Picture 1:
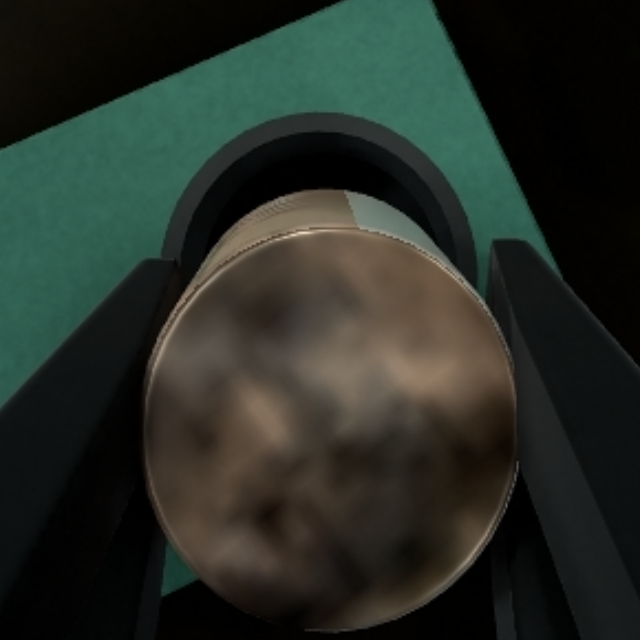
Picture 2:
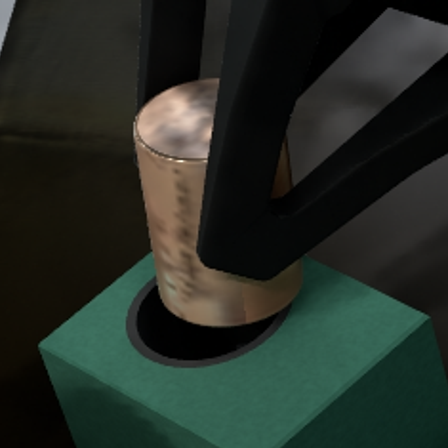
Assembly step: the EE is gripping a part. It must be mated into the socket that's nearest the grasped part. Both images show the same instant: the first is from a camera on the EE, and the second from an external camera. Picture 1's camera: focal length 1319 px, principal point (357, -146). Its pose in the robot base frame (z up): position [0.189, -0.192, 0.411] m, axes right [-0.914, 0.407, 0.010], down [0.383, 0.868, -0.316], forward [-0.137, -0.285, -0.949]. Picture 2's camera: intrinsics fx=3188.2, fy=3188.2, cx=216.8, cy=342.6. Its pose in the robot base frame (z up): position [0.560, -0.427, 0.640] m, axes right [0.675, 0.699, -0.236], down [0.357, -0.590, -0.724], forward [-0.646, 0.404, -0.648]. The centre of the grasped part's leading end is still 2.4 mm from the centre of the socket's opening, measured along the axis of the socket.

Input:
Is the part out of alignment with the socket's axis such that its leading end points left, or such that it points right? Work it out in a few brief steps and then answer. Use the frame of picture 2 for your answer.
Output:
Leading end at (231, 284)
30 mm back along its center line: (211, 145)
If it were straight, that would be at (190, 155)
The difference has a component of 23.1 px right
At about 5.81 px/mm, that's 23.1 / 5.81 = 4.0 mm
Its back end leans asin(4.0 / 30) = 8° that way, so its leading end points left
=> Left
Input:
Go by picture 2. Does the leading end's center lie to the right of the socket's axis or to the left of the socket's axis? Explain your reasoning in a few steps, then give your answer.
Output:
Leading end at (231, 284), socket at (209, 308)
Gap along the axis ≈ 2.4 mm
Pushed straight in, it lands at (234, 294)
Its miss has a component of 28.6 px right
Scale that way ≈ 5.61 px/mm
Offset = 28.6 / 5.61 = 5.1 mm
=> Right
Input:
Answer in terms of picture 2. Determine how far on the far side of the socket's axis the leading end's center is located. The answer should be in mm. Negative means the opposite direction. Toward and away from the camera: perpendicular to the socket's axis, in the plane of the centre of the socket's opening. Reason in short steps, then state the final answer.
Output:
Leading end at (231, 284), socket at (209, 308)
Gap along the axis ≈ 2.4 mm
Pushed straight in, it lands at (234, 294)
Its miss has a component of 5.2 px to the far side
Scale that way ≈ 3.58 px/mm
Offset = 5.2 / 3.58 = 1.5 mm
=> 1.5
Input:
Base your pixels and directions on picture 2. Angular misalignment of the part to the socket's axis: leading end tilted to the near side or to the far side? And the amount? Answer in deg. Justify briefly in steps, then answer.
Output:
Leading end at (231, 284)
30 mm back along its center line: (211, 145)
If it were straight, that would be at (190, 155)
The difference has a component of 4.9 px to the far side
At about 3.51 px/mm, that's 4.9 / 3.51 = 1.4 mm
Its back end leans asin(1.4 / 30) = 3° that way, so its leading end points to the near side
=> 3° to the near side
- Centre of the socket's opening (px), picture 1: (318, 272)
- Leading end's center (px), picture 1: (325, 331)
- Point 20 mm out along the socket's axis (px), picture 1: (314, 269)
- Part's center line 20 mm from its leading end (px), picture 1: (328, 375)
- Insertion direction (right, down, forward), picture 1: [-0.01, 0.32, 0.95]
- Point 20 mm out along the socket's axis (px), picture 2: (181, 223)
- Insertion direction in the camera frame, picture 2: [0.24, 0.72, 0.65]
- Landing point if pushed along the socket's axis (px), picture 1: (325, 330)
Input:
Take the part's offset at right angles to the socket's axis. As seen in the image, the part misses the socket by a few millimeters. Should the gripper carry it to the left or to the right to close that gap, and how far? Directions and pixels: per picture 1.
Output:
To the left, 0.7 mm
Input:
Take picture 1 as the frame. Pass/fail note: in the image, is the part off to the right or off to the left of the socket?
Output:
Off to the right
